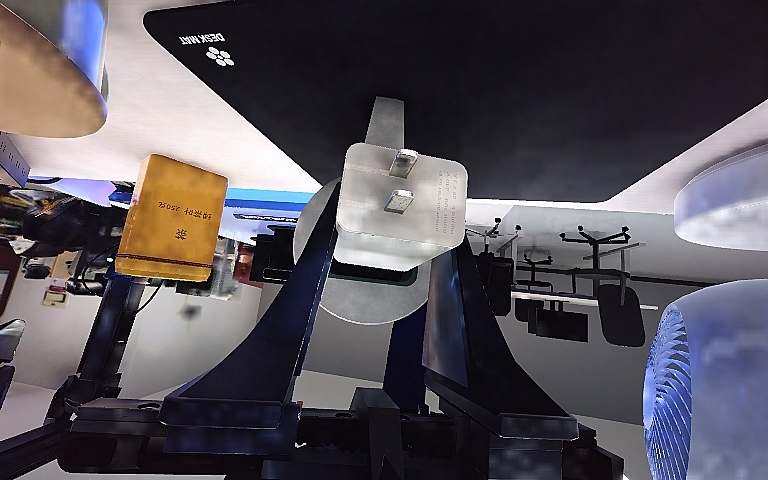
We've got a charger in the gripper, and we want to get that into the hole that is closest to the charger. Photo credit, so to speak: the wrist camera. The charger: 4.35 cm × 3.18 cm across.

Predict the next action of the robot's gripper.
Tilt the charger's tail end 3° to the left and 4° toward the bottom of the picture, pivoting on its leading end. Shift the charger 2.4 mm toward the bottom of the picture. Then guide it straight in.

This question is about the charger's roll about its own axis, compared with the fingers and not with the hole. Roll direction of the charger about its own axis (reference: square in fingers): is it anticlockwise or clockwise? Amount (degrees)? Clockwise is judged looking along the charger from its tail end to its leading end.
0°

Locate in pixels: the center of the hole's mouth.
[372, 244]

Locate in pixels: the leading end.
[376, 238]

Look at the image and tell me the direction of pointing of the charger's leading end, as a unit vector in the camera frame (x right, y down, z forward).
[-0.17, 0.22, 0.96]

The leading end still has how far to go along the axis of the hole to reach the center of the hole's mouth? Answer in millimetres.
Hard to tell from nearly end-on: probably 4 to 22 mm. A side view would help.

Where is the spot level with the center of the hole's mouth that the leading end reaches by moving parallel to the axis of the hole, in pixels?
[375, 240]

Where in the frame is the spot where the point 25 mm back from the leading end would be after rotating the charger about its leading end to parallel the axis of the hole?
[381, 229]
